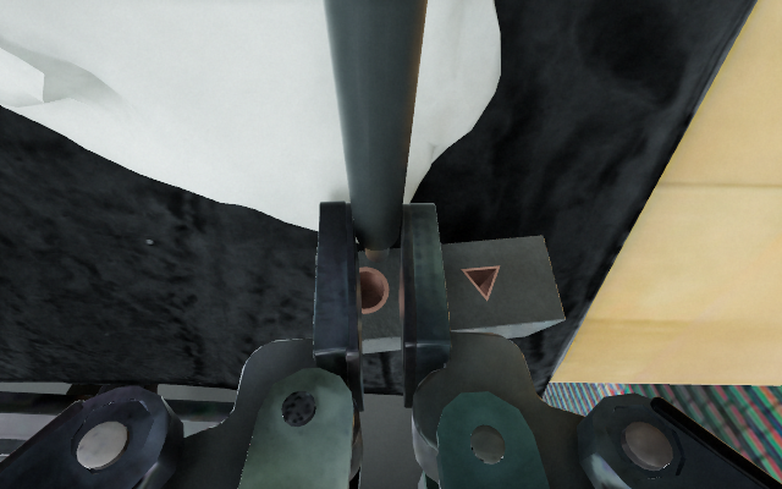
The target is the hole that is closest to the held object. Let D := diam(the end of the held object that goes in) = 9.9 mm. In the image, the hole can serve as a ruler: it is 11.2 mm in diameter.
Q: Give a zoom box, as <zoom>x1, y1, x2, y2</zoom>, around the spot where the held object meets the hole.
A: <zoom>320, 150, 530, 360</zoom>
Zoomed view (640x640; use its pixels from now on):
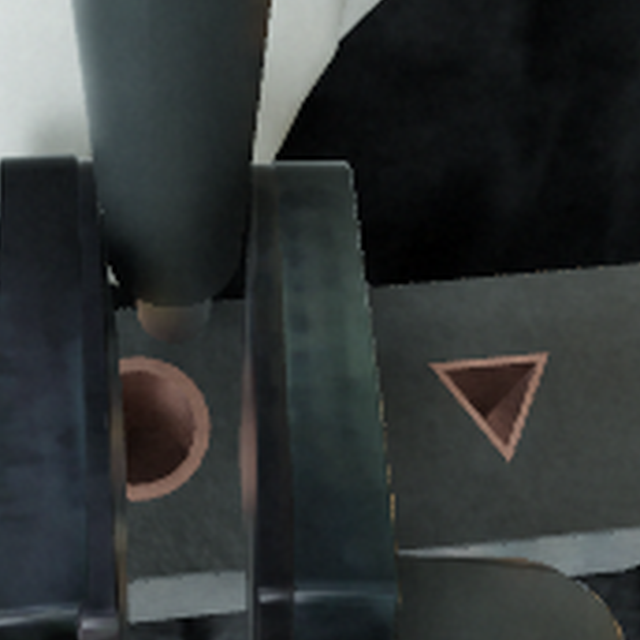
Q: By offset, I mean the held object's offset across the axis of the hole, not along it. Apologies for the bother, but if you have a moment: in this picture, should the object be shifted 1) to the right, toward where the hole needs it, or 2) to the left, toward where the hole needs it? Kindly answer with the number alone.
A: 2
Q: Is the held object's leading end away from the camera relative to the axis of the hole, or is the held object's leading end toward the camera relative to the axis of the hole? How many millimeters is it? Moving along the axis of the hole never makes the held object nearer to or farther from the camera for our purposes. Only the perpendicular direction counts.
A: Away, 4.8 mm
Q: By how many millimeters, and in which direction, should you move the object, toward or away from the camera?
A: 4.8 mm toward the camera
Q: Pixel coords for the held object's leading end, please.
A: [173, 309]
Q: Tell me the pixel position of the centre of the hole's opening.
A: [137, 427]
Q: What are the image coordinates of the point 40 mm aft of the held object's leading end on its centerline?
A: [172, 25]
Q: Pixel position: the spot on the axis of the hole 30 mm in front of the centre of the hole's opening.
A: [122, 320]
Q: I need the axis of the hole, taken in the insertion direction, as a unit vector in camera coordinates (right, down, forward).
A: [-0.03, 0.36, 0.93]
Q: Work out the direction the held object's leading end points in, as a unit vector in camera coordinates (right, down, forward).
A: [-0.03, 0.38, 0.92]
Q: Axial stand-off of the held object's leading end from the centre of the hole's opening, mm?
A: Can't tell exactly when looking along the axis: about 13 to 25 mm. A look from the side would settle it.
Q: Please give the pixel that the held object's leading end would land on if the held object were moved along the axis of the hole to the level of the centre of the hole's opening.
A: [174, 376]
